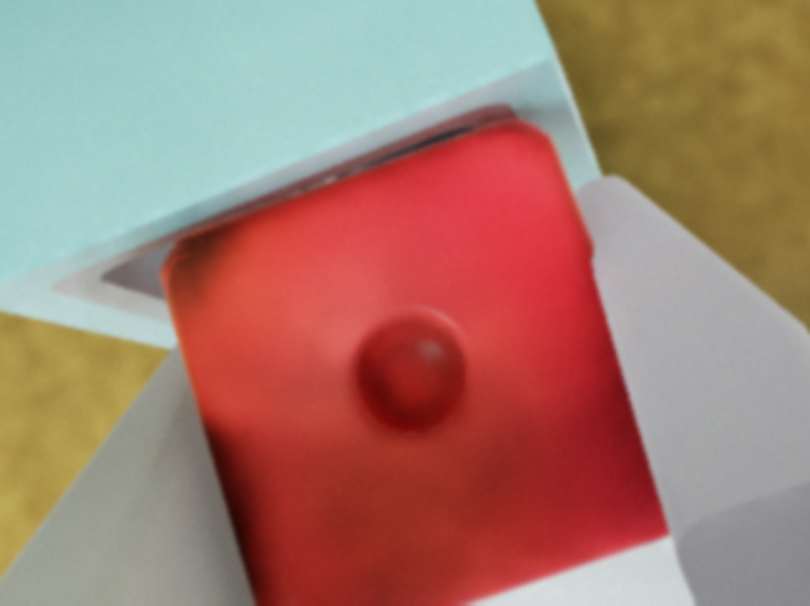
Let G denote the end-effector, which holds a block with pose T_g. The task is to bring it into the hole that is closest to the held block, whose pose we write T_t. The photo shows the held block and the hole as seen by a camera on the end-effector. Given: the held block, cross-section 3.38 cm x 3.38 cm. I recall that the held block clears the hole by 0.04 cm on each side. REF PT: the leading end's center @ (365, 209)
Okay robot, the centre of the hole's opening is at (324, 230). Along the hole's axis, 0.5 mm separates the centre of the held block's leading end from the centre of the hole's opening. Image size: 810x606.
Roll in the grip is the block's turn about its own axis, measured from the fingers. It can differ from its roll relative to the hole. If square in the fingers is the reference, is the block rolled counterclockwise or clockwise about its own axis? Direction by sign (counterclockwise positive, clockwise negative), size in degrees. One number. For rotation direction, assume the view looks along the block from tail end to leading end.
-5
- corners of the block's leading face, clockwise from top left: (147, 239), (534, 100), (542, 184), (230, 295)
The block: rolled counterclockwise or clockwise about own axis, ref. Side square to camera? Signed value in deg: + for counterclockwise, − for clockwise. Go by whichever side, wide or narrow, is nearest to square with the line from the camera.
3
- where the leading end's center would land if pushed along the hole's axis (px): (363, 204)
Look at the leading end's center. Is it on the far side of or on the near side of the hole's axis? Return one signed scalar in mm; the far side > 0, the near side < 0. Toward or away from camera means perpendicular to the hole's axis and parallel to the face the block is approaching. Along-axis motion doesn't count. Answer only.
-5
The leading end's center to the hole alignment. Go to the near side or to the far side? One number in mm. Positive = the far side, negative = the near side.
5
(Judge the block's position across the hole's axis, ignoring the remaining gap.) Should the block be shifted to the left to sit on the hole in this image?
Yes
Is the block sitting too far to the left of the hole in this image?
No
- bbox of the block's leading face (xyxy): [147, 100, 542, 295]
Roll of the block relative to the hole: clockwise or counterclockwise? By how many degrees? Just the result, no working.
5° clockwise
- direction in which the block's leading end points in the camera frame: [-0.30, -0.89, 0.35]
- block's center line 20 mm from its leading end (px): (440, 427)
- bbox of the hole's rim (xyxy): [88, 121, 519, 314]
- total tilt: 1°
